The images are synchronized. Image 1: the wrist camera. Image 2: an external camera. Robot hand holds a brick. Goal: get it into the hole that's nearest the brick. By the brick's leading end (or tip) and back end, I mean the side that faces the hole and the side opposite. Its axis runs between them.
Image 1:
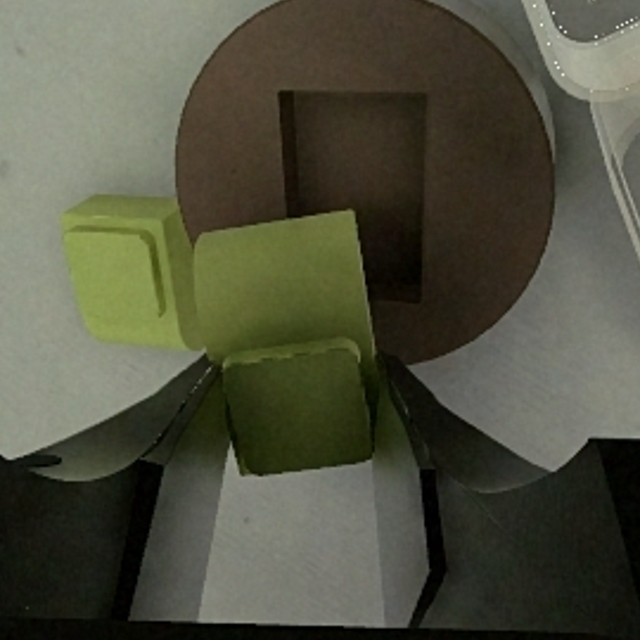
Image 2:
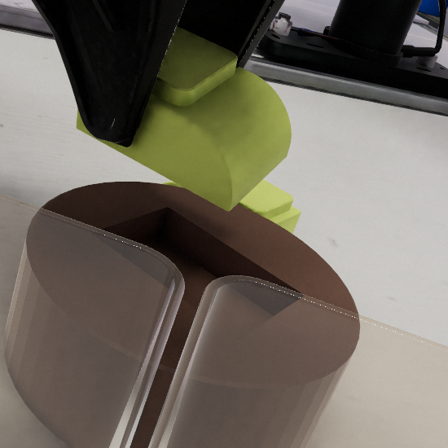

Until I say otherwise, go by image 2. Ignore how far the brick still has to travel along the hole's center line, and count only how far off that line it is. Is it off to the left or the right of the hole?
left

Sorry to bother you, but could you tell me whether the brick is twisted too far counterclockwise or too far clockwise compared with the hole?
Counterclockwise

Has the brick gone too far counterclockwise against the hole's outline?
Yes

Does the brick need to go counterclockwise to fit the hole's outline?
No

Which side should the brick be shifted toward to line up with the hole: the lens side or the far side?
the lens side

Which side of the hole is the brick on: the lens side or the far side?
the far side

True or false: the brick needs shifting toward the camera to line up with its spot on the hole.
True

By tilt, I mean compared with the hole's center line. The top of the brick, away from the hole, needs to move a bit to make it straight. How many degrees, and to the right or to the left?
5° to the right

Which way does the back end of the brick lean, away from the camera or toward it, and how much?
Toward the camera, 14 degrees.

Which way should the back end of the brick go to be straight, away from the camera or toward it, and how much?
Away from the camera, 14 degrees.

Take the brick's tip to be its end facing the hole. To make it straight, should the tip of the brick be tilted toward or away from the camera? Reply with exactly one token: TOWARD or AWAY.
TOWARD

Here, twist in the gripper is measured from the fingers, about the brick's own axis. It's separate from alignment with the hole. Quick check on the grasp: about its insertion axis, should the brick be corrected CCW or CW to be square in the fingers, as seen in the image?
CW

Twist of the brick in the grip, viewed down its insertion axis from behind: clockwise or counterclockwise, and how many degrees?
Counterclockwise 12°

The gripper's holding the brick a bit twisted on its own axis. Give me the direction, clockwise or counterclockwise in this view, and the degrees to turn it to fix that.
Clockwise, 12°
